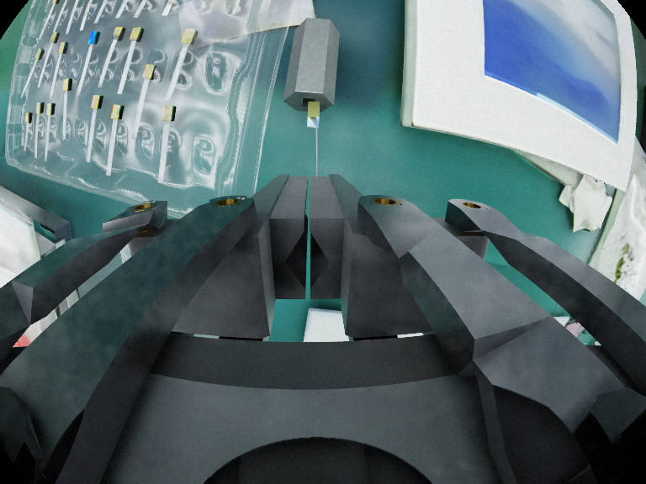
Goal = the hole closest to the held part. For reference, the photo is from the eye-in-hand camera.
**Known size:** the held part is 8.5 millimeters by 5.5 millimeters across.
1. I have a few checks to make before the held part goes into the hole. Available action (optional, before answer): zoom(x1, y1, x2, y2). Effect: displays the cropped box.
zoom(280, 60, 380, 160)
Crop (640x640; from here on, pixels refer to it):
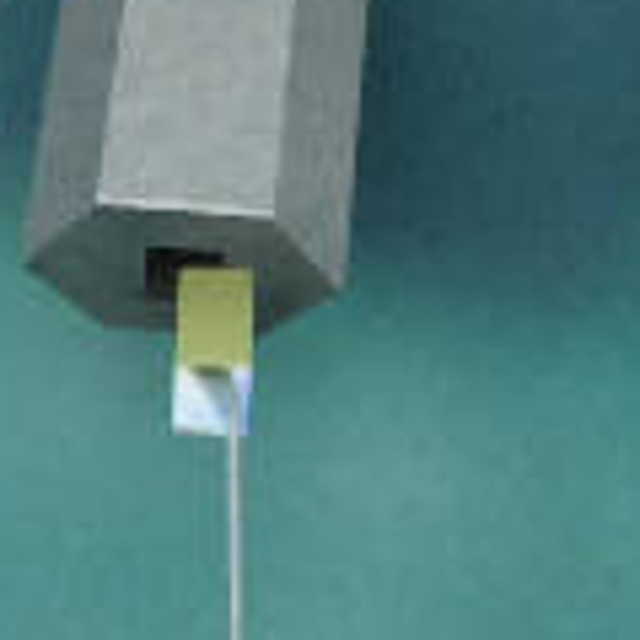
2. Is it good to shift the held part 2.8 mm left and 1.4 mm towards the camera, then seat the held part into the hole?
Not yet. Swing the held part's tail end 2.7° left and 20.0° away from the camera, pivoting on its leading end. Then make that move, and slide it straight in.
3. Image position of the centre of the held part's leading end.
(214, 301)
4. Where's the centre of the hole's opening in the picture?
(181, 276)
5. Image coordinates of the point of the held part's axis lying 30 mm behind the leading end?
(207, 597)
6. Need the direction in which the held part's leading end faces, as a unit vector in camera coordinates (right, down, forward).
[0.00, -0.96, 0.30]
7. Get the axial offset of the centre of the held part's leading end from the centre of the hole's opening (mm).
1.3 mm
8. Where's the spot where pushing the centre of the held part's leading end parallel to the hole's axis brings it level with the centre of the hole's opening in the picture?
(216, 287)
